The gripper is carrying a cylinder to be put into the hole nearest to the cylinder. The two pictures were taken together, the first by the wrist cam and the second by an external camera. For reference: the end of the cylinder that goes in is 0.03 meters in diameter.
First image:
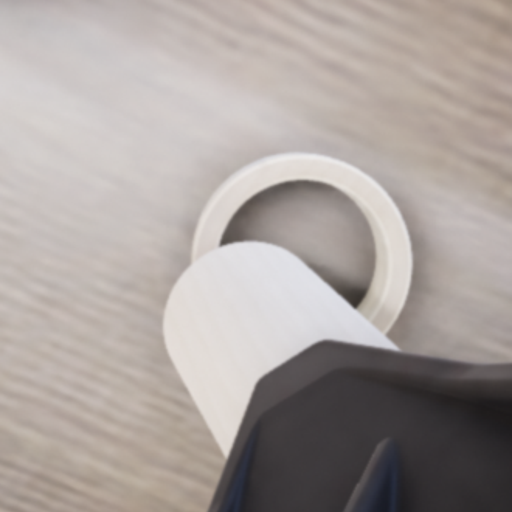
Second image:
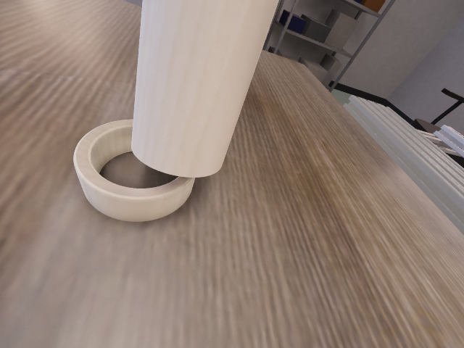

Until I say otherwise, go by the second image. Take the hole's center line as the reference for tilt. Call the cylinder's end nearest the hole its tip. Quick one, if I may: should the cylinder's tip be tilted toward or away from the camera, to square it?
Away

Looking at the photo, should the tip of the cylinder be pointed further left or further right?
It should be pointed further right.

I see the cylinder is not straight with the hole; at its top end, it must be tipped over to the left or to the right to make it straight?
It must be tipped to the left.

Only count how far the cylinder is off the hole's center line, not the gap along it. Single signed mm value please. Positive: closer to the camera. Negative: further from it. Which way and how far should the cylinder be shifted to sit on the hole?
-7

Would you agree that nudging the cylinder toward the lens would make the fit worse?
Yes

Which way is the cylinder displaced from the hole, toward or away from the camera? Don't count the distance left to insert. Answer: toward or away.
toward

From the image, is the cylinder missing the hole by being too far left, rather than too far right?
No

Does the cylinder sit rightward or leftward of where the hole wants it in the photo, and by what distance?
Rightward, 12 mm

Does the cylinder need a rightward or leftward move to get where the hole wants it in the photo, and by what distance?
Leftward, 12 mm
